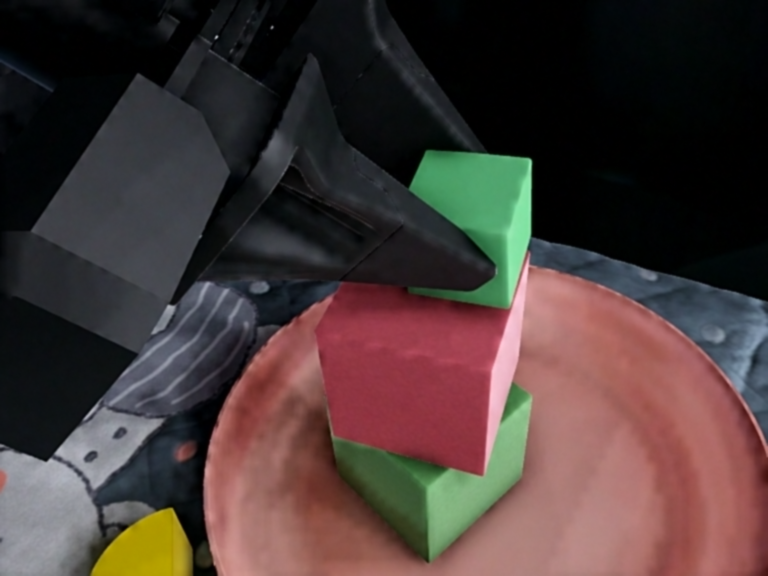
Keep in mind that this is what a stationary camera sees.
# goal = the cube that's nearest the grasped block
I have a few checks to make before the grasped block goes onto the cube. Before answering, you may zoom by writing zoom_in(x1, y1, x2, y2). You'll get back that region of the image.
zoom_in(280, 100, 740, 560)
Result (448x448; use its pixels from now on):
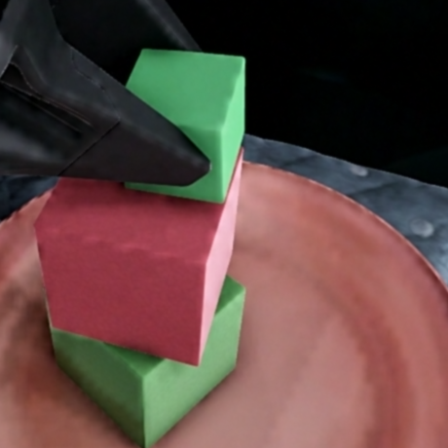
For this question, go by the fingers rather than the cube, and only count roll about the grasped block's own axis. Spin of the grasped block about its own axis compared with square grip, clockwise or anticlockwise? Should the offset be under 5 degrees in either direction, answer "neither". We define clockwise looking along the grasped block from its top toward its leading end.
Clockwise
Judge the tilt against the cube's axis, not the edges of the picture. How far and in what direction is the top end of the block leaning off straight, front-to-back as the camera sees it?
6° toward the camera
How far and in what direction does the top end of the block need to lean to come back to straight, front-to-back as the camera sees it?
6° away from the camera
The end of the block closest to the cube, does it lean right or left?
It leans right.
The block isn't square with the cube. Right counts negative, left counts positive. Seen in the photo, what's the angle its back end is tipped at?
5°
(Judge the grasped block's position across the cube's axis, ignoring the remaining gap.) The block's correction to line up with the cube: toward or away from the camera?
Toward
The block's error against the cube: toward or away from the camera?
Away
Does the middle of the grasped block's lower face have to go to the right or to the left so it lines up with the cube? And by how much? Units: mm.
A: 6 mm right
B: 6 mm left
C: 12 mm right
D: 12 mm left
D
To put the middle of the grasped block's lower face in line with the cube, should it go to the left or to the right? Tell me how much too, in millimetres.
12 mm left
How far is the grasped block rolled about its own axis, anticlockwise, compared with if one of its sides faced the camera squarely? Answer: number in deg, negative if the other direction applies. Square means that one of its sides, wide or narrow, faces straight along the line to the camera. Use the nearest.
-18
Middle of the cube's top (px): [143, 182]
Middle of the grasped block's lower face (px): [185, 159]
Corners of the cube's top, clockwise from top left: [92, 118], [244, 145], [206, 264], [31, 224]
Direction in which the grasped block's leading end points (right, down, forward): [0.15, 0.65, 0.74]
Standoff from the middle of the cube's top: 5 mm
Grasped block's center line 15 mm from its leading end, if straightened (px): [186, 119]
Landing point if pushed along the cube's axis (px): [185, 172]
